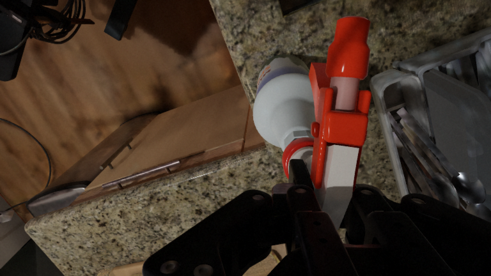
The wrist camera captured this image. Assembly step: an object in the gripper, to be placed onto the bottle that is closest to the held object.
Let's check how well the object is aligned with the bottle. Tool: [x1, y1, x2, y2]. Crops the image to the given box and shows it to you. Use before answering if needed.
[200, 36, 440, 276]
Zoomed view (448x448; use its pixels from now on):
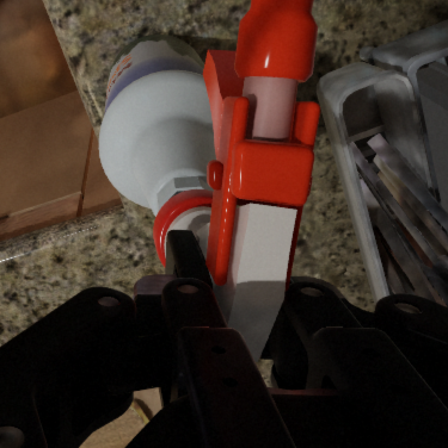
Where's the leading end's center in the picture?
(197, 231)
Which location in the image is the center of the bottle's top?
(188, 214)
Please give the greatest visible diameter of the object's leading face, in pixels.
89 px
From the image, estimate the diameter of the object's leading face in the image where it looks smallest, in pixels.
84 px
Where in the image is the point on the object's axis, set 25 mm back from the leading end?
(208, 250)
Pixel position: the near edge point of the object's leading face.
(185, 190)
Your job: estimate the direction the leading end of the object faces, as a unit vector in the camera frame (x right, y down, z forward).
[0.06, -0.18, 0.98]
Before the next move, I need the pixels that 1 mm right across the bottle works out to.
2.3
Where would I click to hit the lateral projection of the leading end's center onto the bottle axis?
(197, 249)
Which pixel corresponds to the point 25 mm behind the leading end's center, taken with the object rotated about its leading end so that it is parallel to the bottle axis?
(206, 268)
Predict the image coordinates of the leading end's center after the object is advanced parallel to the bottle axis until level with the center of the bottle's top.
(188, 198)
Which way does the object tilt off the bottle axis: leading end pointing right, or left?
Left
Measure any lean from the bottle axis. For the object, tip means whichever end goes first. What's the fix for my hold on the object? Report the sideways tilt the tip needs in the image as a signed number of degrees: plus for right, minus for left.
4°
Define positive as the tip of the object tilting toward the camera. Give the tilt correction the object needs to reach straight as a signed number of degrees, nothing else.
14
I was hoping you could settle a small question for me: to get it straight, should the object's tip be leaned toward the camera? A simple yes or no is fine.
Yes
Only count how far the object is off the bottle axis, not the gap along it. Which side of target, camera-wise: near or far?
Near.
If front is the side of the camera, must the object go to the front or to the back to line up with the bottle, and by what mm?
To the back, 7.7 mm.
